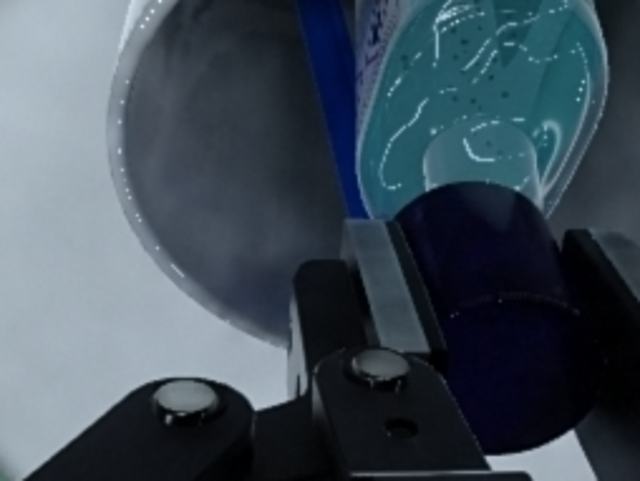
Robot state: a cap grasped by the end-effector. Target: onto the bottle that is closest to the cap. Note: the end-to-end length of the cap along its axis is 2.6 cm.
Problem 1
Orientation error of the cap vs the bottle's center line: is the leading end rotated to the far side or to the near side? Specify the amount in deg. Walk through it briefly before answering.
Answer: Leading end at (464, 253)
20 mm back along its center line: (493, 347)
If it were straight, that would be at (474, 370)
The difference has a component of 19.0 px to the near side
At about 5.69 px/mm, that's 19.0 / 5.69 = 3.3 mm
Its tail end leans asin(3.3 / 20) = 9° that way, so its leading end points to the far side
So: 9 degrees to the far side

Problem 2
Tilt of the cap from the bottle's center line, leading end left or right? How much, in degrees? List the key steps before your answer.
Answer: Leading end at (464, 253)
20 mm back along its center line: (493, 347)
If it were straight, that would be at (474, 370)
The difference has a component of 21.1 px right
At about 8.74 px/mm, that's 21.1 / 8.74 = 2.4 mm
Its tail end leans asin(2.4 / 20) = 7° that way, so its leading end points left
So: 7 degrees left

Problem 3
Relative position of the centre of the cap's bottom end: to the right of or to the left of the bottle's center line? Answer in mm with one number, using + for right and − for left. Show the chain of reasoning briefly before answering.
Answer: Leading end at (464, 253), bottle at (481, 163)
Gap along the axis ≈ 17.3 mm
Pushed straight on, it lands at (456, 168)
Its miss has a component of 25.1 px left
Scale that way ≈ 7.37 px/mm
Offset = 25.1 / 7.37 = 3.4 mm
So: -3.4

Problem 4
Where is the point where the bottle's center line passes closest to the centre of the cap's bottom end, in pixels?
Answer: (490, 249)

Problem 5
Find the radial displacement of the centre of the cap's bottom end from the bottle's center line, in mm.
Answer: 3.4
